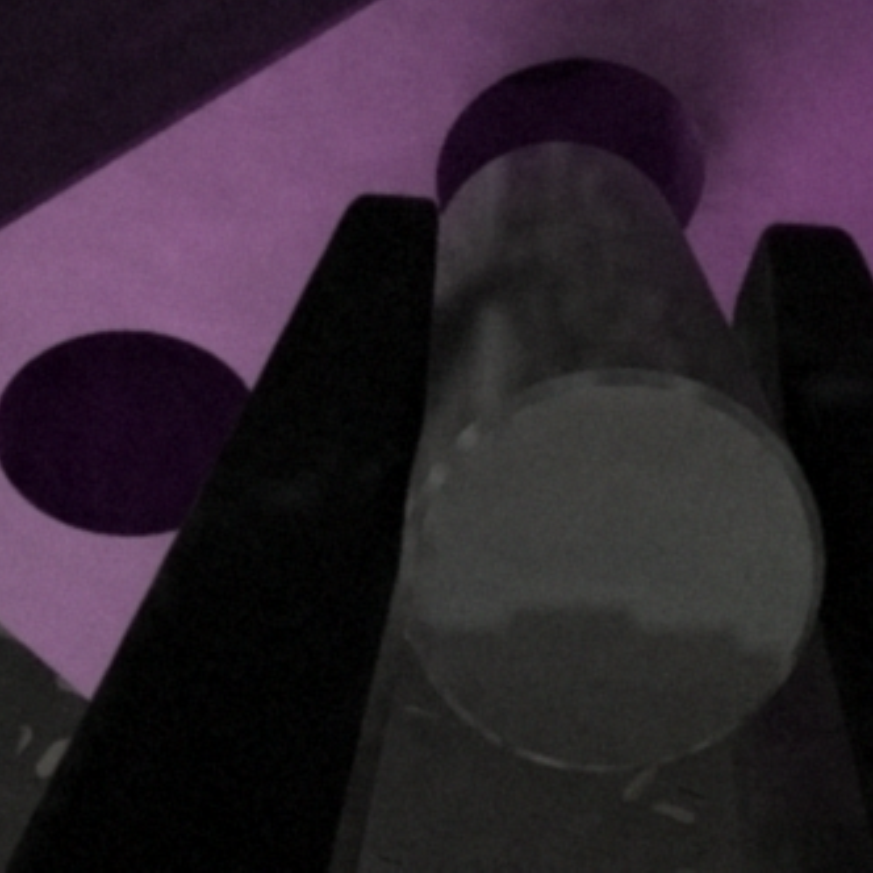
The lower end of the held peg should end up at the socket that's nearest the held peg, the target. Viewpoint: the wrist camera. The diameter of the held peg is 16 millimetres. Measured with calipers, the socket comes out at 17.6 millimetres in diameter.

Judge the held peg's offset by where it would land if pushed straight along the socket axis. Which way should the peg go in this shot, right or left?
It should go right.
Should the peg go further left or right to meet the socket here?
right
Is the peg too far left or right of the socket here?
left
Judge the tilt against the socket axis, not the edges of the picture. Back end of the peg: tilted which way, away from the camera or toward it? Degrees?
Toward the camera, 20°
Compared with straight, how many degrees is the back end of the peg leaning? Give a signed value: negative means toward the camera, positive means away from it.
-20°
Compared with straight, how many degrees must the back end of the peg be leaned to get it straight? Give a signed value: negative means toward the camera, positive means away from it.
+20°
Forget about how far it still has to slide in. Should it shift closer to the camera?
Yes
